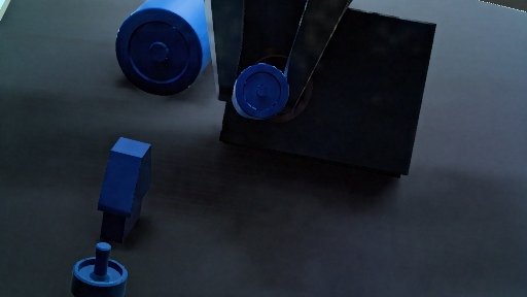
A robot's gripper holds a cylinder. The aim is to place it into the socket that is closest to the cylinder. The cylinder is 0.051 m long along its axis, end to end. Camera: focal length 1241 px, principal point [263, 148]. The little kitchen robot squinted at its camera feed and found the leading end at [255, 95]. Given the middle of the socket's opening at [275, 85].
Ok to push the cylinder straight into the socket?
Not yet. Swing the cylinder's back end 4° left, pivoting on its leading end. Shift the cylinder 6 mm right and 3 mm up in the image. Then slide it straight in.
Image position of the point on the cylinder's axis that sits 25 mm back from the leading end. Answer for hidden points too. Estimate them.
[258, 93]
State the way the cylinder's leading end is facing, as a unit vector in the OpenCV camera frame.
[-0.04, -0.02, 1.00]
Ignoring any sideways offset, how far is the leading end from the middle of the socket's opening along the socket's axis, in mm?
Hard to tell when looking along the axis: roughly 0 to 26 mm. A look from the side would help.
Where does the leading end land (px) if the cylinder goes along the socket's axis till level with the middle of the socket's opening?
[257, 96]
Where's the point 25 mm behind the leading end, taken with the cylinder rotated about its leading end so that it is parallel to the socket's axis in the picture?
[251, 94]
